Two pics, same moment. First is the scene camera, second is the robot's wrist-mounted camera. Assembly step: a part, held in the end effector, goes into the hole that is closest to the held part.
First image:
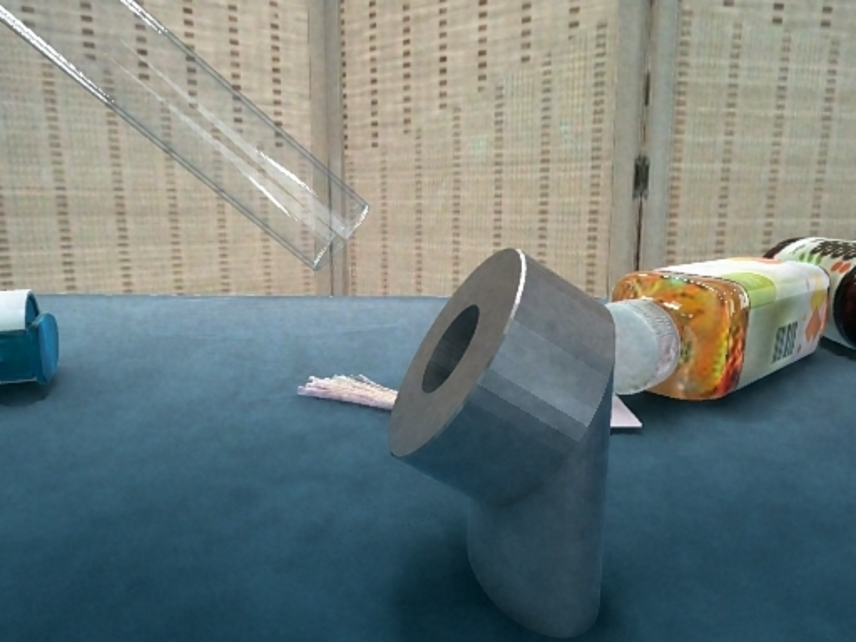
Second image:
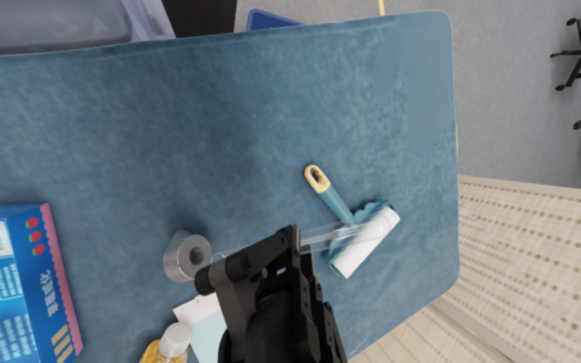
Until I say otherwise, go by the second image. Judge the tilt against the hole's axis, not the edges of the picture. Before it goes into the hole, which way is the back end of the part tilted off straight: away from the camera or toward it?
The back end is tilted 10° toward the camera.
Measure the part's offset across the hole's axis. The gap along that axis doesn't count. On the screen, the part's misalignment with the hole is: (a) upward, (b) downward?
(b) downward
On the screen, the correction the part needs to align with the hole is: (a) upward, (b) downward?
(a) upward
